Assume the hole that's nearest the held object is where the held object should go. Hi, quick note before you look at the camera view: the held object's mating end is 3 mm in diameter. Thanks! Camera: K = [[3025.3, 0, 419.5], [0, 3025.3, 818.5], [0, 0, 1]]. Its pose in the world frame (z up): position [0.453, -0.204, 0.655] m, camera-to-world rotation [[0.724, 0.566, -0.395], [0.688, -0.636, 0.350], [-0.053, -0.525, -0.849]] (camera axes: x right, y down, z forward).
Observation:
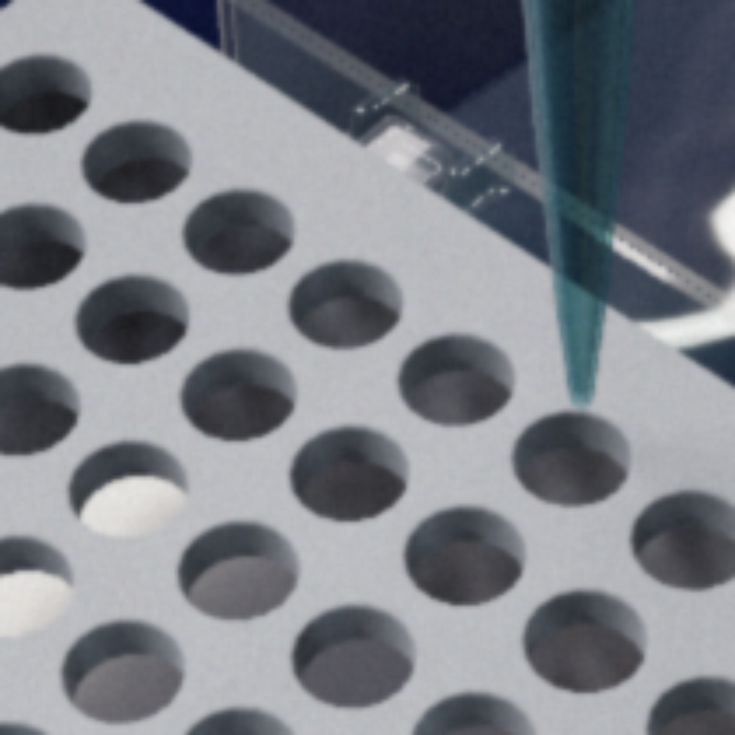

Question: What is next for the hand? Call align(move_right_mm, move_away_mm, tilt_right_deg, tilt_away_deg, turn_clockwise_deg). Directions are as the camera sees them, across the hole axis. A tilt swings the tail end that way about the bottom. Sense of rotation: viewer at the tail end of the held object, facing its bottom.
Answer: align(-0.6, -3.0, 0, 0, 0)

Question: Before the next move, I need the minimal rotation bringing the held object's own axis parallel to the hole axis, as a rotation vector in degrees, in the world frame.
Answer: [0, 0, 0]

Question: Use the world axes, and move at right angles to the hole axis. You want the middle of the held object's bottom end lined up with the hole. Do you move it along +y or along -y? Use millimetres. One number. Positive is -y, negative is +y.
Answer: 2.6

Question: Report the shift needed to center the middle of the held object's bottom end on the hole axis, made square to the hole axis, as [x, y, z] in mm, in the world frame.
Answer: [1.6, -2.6, 0.0]
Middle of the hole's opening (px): (573, 457)
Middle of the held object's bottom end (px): (581, 399)
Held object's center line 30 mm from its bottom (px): (579, 69)
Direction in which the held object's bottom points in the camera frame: [0.05, 0.52, 0.85]
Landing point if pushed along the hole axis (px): (581, 422)
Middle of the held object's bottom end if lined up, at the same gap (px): (573, 435)
